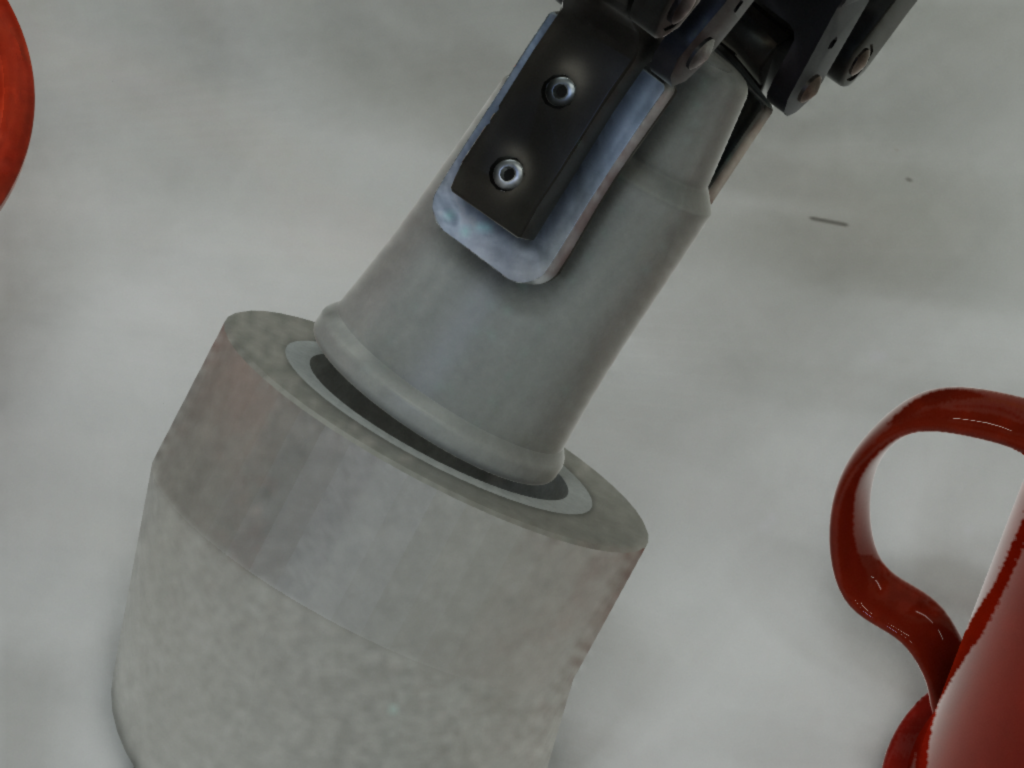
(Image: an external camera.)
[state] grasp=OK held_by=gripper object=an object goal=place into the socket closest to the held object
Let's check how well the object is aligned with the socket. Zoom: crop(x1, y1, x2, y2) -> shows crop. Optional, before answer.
crop(150, 70, 710, 630)
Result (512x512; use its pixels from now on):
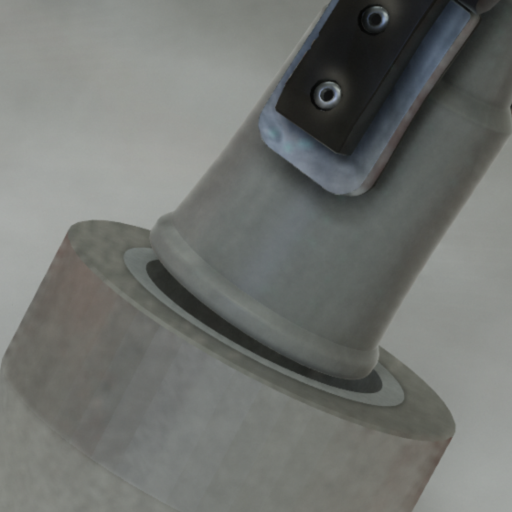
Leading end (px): (256, 307)
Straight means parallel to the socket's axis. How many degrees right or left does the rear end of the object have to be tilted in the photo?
6° left.
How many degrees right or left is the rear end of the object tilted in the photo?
6° right.
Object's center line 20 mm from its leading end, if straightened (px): (310, 206)
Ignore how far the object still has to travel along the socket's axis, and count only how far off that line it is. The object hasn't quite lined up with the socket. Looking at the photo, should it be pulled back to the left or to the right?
It should be pulled back to the right.
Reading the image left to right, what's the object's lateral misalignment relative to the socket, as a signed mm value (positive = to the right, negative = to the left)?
-2.7 mm
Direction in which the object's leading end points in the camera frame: [-0.55, 0.81, 0.22]
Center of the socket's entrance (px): (264, 325)
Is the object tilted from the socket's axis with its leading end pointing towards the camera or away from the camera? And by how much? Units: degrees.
Away, 2°
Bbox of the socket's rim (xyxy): [146, 259, 381, 393]
